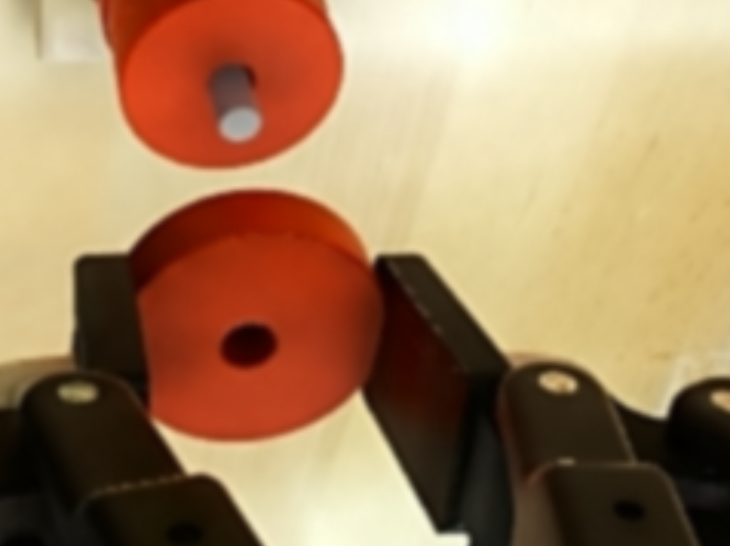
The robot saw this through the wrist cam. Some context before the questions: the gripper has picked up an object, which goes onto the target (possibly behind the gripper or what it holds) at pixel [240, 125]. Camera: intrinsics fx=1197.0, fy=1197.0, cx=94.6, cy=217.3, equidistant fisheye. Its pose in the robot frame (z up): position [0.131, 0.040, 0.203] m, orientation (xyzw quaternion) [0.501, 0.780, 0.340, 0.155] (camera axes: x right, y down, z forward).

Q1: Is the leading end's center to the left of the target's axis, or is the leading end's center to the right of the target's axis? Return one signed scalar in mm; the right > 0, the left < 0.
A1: -6.4
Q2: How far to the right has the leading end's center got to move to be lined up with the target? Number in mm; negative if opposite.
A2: 6.4
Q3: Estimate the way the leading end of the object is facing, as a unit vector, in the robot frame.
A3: [0.12, 0.11, -0.99]
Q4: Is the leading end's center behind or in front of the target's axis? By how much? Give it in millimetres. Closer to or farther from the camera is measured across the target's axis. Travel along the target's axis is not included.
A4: Behind, 4.8 mm
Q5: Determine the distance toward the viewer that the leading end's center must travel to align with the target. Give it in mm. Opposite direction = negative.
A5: 4.8
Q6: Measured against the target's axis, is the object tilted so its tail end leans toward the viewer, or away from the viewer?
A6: Toward
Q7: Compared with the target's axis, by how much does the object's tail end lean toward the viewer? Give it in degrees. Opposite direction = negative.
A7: 10
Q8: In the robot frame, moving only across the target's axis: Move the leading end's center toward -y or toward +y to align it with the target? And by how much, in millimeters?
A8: +y, 1.4 mm
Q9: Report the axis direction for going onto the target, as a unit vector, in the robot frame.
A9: [0.00, 0.00, -1.00]
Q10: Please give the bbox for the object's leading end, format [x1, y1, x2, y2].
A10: [110, 187, 371, 395]
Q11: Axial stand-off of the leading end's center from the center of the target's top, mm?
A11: 29.8 mm
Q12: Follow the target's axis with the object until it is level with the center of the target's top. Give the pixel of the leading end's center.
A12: x=207, y=158
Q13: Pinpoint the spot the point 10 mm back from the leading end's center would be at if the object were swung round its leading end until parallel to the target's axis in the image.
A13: x=256, y=353
